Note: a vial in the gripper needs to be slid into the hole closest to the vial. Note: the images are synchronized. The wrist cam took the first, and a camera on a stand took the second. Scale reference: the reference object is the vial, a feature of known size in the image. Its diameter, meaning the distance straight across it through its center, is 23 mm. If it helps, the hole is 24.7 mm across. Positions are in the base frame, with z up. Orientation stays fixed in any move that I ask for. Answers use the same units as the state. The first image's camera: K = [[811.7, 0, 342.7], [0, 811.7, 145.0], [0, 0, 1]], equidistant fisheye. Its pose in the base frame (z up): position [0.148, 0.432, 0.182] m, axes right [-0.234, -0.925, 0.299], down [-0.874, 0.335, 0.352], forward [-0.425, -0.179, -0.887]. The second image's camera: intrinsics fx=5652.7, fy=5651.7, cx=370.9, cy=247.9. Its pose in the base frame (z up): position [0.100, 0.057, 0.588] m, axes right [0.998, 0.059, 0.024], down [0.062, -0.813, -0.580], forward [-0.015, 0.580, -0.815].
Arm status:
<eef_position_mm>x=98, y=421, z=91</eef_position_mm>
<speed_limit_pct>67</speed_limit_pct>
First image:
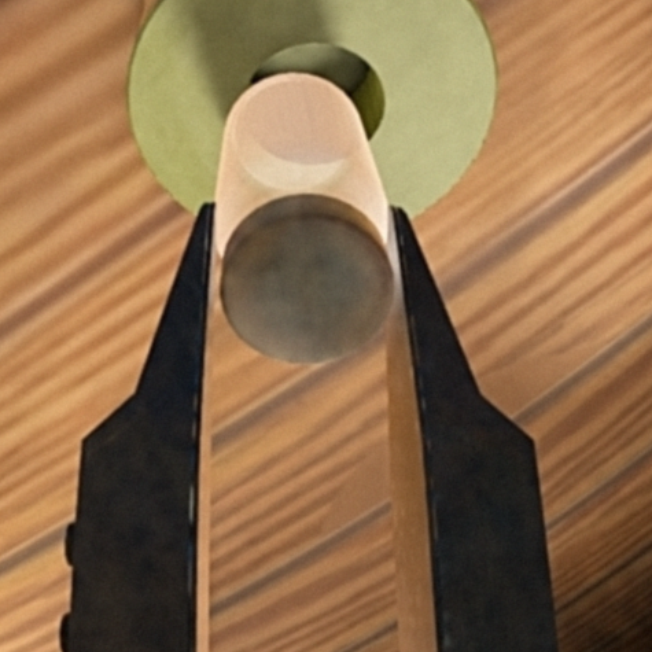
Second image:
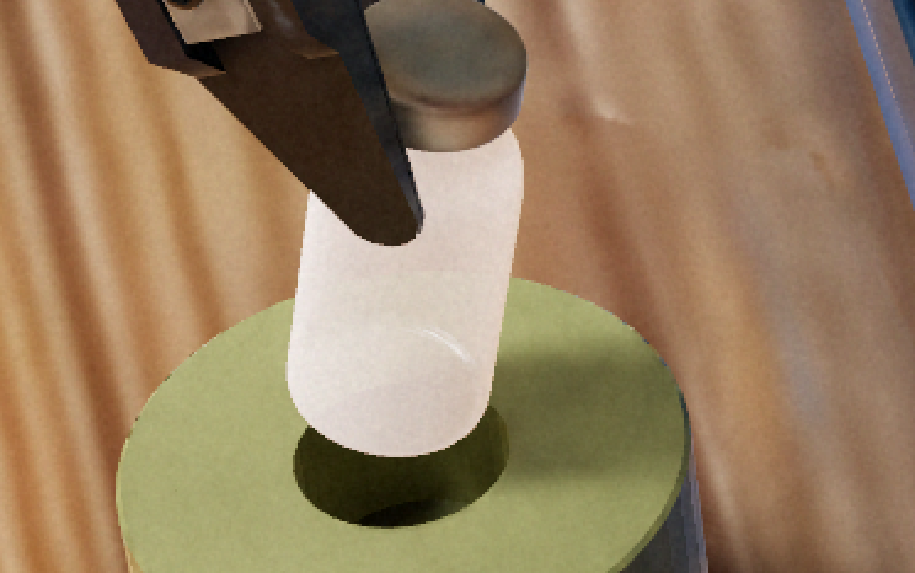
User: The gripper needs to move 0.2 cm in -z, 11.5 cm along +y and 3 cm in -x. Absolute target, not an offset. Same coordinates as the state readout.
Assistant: x=68, y=536, z=89
